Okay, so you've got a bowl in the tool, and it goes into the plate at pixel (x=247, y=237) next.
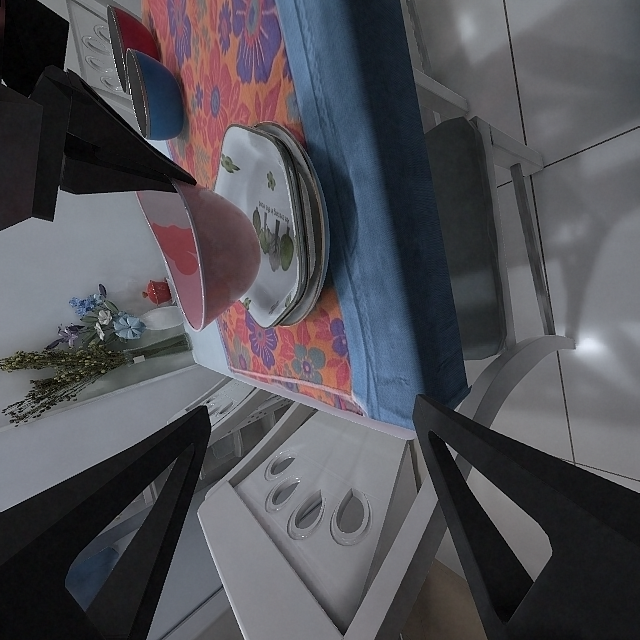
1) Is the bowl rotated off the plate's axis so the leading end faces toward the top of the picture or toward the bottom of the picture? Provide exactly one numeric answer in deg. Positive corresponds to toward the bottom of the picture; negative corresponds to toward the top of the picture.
0
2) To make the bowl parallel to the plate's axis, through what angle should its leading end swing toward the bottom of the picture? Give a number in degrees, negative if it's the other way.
0
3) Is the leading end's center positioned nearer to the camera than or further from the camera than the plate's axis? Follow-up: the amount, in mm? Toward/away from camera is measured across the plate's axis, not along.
Can't tell exactly from this view: probably between 2.0 mm nearer and 10.0 mm further. A closer look or another angle would help.
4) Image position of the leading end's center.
(245, 248)
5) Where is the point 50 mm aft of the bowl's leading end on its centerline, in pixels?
(196, 252)
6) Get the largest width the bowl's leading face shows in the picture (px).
69 px
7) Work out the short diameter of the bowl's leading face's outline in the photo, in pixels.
27 px
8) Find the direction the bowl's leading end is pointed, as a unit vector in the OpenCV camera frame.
[0.77, -0.25, 0.59]
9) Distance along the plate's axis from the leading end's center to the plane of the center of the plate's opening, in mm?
3.6 mm
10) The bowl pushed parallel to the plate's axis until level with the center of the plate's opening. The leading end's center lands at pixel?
(248, 248)
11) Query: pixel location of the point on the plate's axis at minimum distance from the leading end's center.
(244, 237)
